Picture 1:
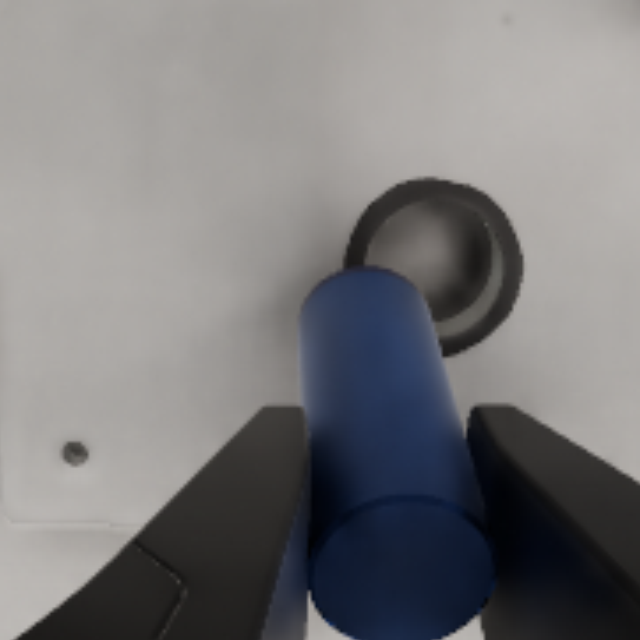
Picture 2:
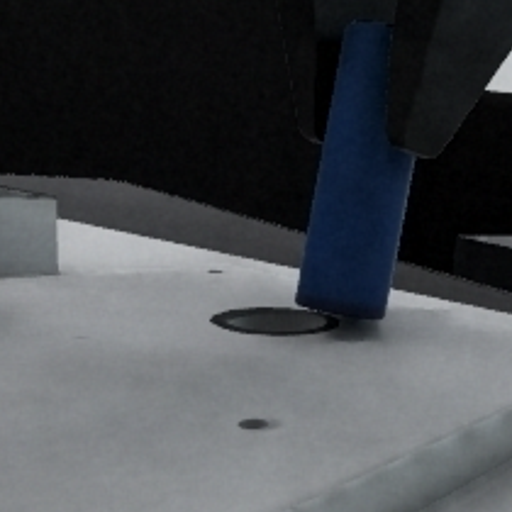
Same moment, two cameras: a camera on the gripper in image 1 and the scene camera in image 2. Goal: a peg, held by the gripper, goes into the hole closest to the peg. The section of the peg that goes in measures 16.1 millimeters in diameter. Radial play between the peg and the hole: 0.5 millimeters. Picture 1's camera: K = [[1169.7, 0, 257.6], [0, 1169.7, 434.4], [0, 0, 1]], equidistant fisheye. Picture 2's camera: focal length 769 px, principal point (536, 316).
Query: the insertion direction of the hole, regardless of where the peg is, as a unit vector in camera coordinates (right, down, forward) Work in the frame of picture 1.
[0.01, -0.32, 0.95]
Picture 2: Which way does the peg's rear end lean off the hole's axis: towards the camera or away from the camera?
Away
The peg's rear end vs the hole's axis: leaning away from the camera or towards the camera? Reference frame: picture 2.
Away
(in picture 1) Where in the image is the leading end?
(364, 326)
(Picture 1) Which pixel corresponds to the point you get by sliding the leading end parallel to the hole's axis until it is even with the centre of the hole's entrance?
(362, 322)
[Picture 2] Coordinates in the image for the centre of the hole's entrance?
(277, 320)
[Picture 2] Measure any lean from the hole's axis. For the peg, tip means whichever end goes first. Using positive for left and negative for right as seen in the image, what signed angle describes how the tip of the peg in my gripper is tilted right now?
8°
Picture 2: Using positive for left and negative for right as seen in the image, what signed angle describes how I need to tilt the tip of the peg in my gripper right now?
-8°
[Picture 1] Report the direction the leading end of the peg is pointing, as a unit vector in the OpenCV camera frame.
[0.01, -0.49, 0.87]
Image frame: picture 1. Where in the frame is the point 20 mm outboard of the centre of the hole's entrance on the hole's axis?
(460, 305)
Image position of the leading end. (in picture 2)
(339, 312)
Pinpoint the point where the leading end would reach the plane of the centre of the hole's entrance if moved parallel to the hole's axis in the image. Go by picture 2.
(339, 324)
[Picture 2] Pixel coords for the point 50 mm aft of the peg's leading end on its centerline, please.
(390, 36)
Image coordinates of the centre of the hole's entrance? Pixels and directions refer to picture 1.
(435, 269)
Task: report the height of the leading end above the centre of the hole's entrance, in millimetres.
2.2 mm
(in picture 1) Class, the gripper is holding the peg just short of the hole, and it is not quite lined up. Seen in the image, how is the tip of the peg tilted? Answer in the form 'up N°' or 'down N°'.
up 11°
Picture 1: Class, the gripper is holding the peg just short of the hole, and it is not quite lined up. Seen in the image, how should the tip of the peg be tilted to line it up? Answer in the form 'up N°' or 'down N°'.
down 11°
